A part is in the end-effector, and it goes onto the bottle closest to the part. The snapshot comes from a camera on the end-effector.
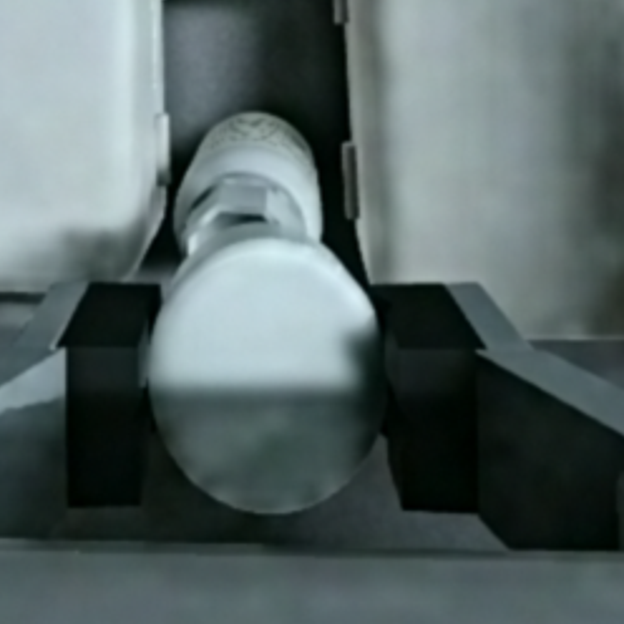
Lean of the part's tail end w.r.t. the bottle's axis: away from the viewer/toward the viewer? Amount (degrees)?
Toward, 16°
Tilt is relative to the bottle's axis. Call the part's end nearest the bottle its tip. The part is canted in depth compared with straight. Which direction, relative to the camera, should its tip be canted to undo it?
Toward the camera
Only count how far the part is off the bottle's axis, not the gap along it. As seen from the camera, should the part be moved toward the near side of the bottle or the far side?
far
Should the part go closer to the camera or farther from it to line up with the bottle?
Farther
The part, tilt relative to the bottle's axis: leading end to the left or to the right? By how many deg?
Left, 4°
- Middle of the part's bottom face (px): (262, 331)
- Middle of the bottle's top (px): (239, 264)
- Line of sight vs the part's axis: 17°
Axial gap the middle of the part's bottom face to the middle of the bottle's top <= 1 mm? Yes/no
No
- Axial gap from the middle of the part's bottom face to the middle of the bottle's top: 25.9 mm
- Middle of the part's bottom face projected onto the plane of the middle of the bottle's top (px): (268, 245)
